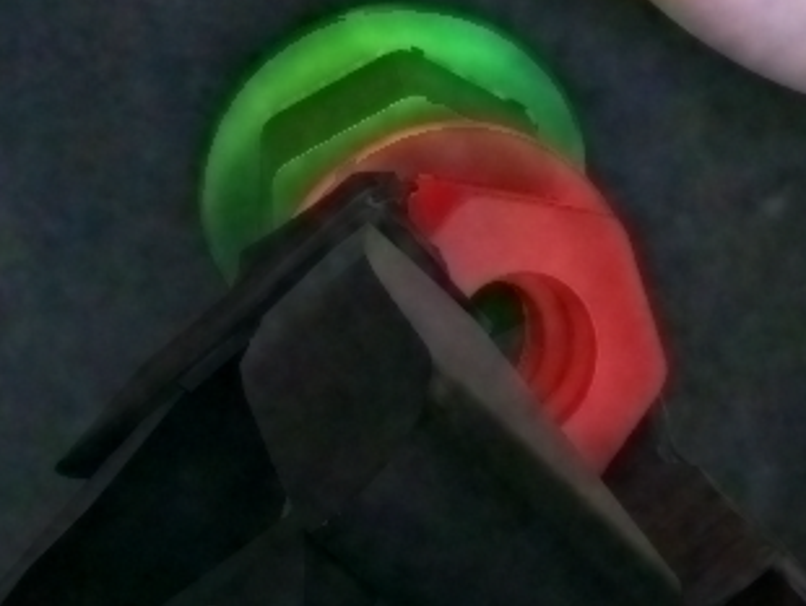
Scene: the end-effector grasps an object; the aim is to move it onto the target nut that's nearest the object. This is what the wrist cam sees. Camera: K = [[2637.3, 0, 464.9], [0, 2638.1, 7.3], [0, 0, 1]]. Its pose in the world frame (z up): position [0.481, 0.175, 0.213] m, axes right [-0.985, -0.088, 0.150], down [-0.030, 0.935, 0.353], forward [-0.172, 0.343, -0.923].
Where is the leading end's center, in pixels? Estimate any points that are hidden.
[446, 332]

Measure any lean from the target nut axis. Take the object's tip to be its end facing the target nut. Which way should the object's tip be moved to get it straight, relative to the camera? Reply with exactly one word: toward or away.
toward

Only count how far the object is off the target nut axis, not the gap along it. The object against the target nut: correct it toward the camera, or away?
toward the camera

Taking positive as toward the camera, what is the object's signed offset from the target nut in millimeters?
-3.0 mm

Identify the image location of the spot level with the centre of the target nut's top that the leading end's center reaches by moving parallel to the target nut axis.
[427, 273]

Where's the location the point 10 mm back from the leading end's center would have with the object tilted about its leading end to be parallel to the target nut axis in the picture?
[464, 392]

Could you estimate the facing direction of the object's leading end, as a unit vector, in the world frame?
[0.28, 0.31, -0.91]

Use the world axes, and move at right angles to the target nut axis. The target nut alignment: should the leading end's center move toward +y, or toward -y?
-y

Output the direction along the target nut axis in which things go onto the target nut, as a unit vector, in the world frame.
[0.00, 0.00, -1.00]

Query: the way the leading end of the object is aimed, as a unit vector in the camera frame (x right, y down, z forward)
[-0.44, -0.04, 0.90]

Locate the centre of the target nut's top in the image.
[410, 245]

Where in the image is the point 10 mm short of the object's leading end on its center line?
[502, 351]
